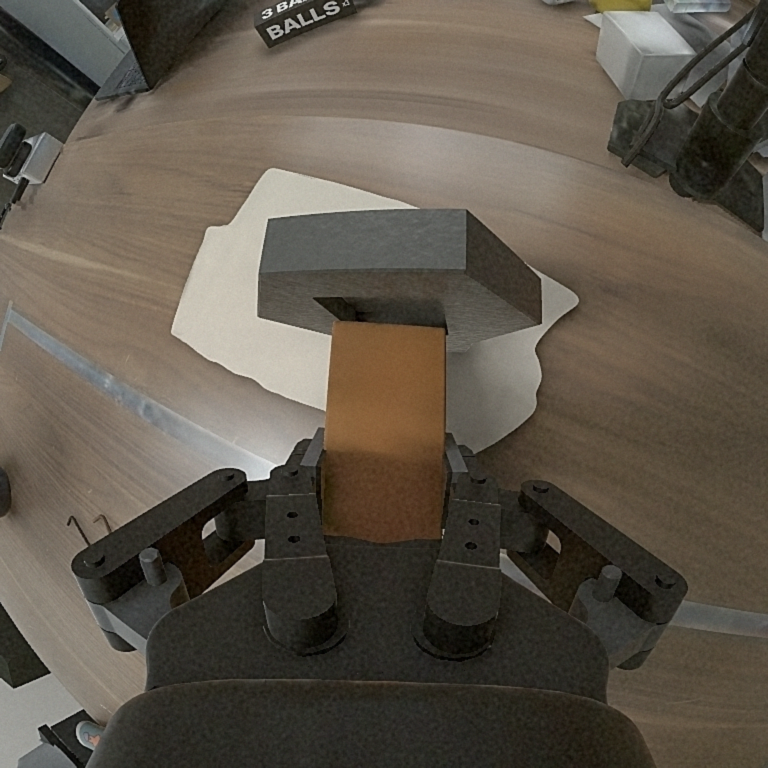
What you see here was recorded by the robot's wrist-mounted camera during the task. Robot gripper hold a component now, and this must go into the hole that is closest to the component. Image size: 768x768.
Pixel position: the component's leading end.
[388, 346]

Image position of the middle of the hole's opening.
[389, 318]

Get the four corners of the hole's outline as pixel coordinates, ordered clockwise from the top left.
[311, 297], [441, 298], [448, 335], [354, 332]

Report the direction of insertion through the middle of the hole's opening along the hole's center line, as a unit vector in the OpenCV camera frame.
[0.07, -0.99, 0.08]

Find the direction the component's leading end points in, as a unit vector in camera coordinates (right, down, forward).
[0.07, -0.97, 0.24]

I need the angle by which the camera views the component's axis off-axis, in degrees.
71

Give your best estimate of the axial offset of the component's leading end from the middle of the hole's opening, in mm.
7.9

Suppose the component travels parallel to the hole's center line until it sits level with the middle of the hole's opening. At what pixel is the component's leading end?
[389, 328]

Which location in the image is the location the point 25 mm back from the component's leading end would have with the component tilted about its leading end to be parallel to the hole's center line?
[384, 404]

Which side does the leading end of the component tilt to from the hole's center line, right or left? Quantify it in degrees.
0°

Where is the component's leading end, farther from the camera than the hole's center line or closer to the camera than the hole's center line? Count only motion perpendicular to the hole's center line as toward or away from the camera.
farther

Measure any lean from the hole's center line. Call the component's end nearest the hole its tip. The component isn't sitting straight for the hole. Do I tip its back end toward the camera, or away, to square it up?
Away

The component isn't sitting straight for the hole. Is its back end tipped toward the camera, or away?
Toward

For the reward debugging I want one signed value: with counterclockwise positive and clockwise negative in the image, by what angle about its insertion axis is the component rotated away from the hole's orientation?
-11°

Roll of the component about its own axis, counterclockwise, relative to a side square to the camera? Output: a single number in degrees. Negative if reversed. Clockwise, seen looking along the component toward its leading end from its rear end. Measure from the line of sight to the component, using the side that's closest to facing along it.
0
